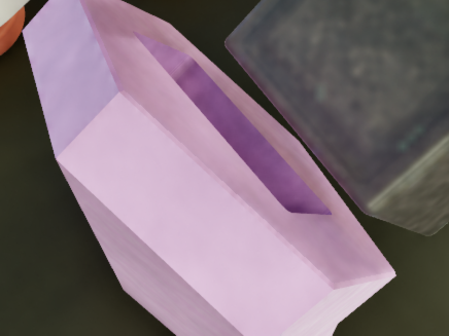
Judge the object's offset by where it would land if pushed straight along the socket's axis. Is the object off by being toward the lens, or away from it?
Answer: Toward the lens, 5.5 mm.

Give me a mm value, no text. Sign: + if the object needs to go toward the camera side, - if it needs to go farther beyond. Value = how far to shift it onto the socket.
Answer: -5.5

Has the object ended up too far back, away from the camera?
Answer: No

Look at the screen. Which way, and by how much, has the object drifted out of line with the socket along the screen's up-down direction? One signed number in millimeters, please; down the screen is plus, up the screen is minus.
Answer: +14.9 mm

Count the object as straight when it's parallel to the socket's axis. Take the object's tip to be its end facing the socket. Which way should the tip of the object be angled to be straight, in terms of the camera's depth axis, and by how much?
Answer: Toward the camera, 3°

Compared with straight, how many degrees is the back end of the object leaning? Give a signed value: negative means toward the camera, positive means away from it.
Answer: -3°
